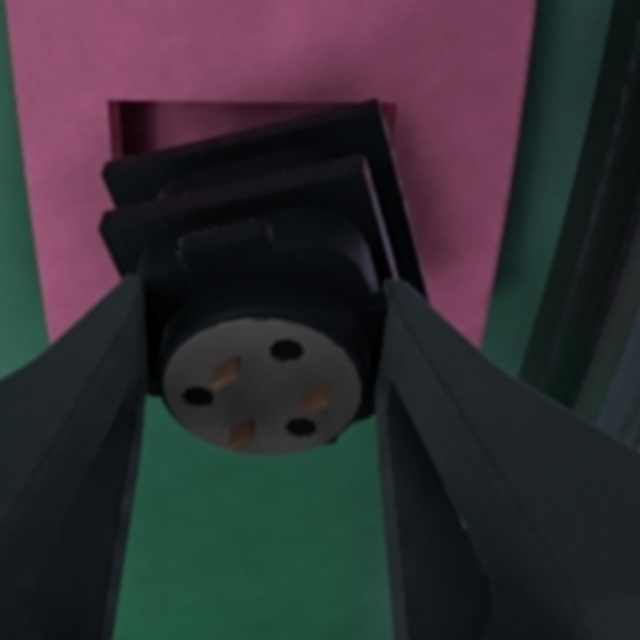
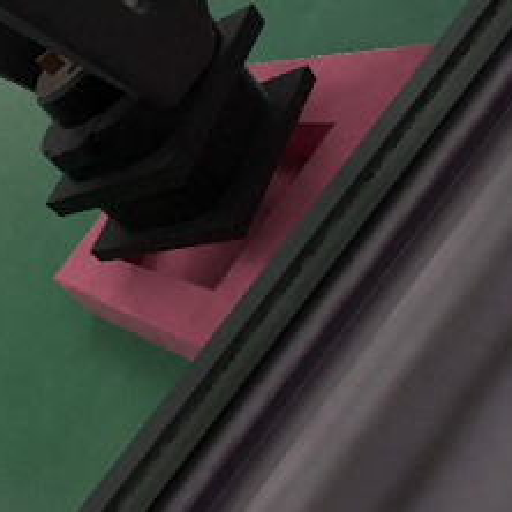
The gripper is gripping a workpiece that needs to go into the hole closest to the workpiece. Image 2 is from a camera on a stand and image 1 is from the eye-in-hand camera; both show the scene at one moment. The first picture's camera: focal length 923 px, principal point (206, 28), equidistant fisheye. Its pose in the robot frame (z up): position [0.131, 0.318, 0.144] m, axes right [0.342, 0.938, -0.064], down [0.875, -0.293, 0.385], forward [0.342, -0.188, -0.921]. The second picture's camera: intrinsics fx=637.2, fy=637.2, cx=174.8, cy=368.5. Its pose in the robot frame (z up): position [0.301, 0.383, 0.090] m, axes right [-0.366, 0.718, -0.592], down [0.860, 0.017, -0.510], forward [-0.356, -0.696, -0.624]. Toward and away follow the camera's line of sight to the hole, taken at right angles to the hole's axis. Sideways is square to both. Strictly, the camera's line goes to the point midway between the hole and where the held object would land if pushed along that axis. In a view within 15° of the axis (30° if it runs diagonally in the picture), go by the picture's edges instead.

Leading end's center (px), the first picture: (274, 236)
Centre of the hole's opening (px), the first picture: (251, 215)
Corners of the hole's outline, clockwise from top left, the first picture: (106, 99), (397, 102), (377, 312), (123, 308)
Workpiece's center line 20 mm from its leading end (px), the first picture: (268, 316)
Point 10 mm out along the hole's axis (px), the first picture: (249, 250)
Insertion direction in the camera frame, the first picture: [0.06, -0.39, 0.92]
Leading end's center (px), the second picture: (201, 176)
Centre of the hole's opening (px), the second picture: (207, 195)
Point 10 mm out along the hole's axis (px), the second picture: (181, 164)
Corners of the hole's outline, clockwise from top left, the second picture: (201, 123), (336, 122), (214, 291), (102, 254)
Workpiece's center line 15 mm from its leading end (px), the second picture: (157, 125)
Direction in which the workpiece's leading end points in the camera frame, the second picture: [0.62, 0.51, 0.59]
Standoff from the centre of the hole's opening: 6 mm
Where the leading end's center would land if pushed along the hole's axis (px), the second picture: (217, 196)
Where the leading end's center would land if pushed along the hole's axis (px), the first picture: (274, 214)
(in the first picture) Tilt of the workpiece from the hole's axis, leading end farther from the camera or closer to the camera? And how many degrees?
1 degree closer
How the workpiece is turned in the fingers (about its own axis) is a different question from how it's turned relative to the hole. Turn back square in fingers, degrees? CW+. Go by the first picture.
+18°
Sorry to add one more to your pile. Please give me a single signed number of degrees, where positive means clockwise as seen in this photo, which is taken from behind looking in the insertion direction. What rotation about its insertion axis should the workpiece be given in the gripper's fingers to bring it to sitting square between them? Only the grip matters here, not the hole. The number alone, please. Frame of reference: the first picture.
18
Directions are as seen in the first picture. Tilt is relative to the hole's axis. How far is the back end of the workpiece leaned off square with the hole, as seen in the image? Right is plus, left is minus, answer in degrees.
-2°
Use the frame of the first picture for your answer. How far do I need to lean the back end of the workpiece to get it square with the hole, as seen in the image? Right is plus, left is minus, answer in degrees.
2°
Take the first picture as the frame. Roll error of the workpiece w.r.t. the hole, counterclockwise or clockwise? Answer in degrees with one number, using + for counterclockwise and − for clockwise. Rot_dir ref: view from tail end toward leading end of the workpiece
17
